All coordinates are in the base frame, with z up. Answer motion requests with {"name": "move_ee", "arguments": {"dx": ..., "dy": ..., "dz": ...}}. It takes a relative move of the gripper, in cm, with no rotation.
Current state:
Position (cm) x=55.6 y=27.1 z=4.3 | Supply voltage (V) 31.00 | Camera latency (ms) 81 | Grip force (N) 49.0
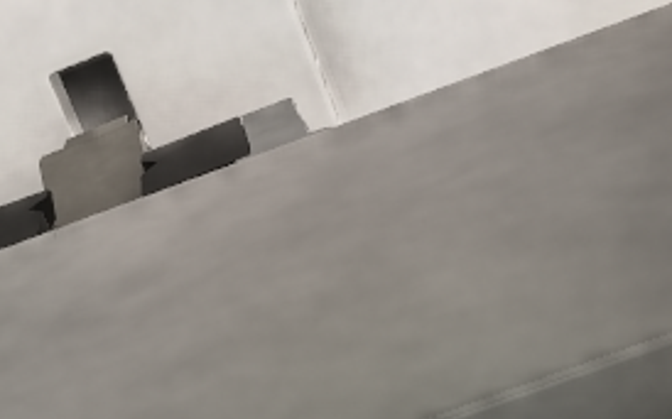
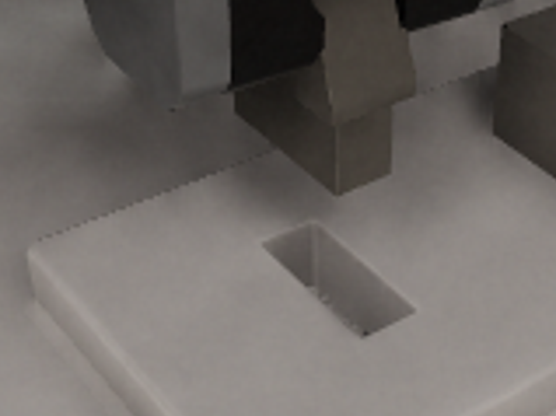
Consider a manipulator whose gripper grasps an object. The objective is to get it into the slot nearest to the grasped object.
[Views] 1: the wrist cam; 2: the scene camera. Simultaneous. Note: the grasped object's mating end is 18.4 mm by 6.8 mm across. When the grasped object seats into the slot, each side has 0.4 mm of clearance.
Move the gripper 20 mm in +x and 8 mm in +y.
{"name": "move_ee", "arguments": {"dx": 2.0, "dy": 0.8, "dz": 0.0}}
